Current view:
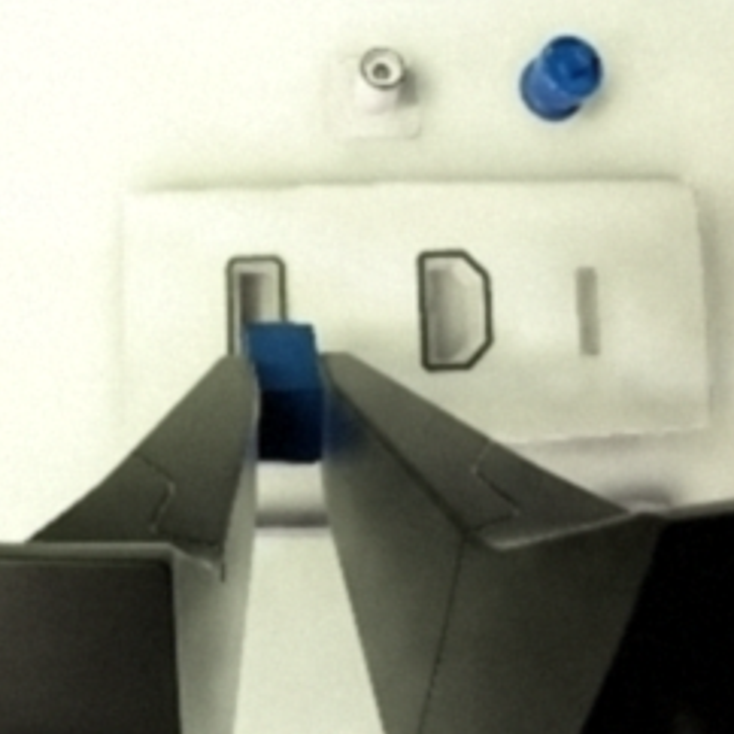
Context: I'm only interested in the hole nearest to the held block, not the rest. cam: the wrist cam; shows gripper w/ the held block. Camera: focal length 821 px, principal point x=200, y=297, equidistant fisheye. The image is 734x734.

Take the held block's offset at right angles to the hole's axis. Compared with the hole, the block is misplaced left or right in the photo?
Right

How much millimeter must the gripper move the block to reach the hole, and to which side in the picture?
3.1 mm to the left

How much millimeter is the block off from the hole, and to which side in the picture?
3.1 mm to the right

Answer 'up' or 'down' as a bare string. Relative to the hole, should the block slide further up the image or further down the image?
up

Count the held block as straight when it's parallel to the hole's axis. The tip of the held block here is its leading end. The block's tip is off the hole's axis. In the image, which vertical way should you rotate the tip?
Down

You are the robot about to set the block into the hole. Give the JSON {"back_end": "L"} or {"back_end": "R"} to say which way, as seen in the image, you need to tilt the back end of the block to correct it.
{"back_end": "L"}

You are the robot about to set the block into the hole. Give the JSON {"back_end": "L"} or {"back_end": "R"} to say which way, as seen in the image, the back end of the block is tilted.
{"back_end": "R"}

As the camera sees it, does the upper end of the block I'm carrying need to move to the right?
No
